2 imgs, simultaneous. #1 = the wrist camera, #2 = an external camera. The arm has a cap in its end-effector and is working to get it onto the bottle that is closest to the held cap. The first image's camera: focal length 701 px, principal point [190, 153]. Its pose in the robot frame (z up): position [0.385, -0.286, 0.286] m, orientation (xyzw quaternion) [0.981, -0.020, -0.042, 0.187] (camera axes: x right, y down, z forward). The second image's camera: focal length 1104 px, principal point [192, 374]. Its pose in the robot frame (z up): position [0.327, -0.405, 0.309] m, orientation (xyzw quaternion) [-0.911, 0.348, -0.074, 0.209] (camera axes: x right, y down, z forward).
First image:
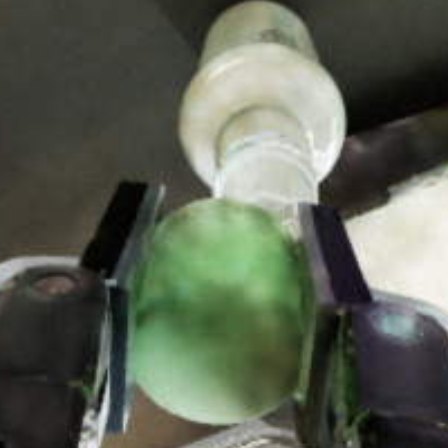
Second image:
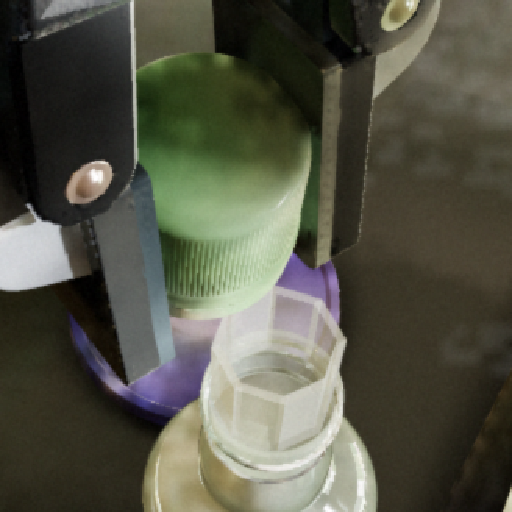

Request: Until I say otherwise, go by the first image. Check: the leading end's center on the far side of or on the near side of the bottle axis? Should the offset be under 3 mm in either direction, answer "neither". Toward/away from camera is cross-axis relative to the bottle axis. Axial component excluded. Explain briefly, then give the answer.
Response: The first image: leading end at [222, 263], bottle at [267, 236]
The second image: leading end at [196, 235], bottle at [278, 343]
Let g be the gap along the axis, d the offset away from the first image's camera, and s the offset to the right in the first image
s ≈ -8.1 mm
In the first image it looks 4.1 mm out along the axis: 0.48 g + 0.88 d + 0.05 s = 4.1
In the second image it looks 12.8 mm out along the axis: 0.46 g - 0.58 d + 0.67 s = 12.8
Solving: g = 27.3 mm, d = -9.8 mm
Final answer: near side
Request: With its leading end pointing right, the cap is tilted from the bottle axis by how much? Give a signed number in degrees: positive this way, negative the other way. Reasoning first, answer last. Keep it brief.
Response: Leading end at [222, 263]
20 mm back along its center line: [216, 346]
If it were straight, that would be at [218, 337]
The difference has a component of 2.3 px left
At about 7.2 px/mm, that's 2.3 / 7.2 = 0.3 mm
Its rear end leans asin(0.3 / 20) = 1° that way, so its leading end points right
Final answer: +1
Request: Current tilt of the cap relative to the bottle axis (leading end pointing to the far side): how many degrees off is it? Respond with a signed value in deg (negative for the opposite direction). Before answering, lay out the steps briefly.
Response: If it were straight, the cap would be seen about 31° from end-on
It's seen about 35° from end-on
Its rear end leans 35 - 31 = 4° to the far side, so its leading end points to the near side
Final answer: -4
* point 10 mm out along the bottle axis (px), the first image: [268, 261]
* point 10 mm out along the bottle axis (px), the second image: [282, 312]
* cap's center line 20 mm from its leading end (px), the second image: [201, 151]
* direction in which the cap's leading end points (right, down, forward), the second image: [-0.02, 0.37, 0.93]
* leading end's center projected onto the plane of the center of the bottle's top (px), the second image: [198, 331]
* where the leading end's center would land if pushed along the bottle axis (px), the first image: [227, 193]
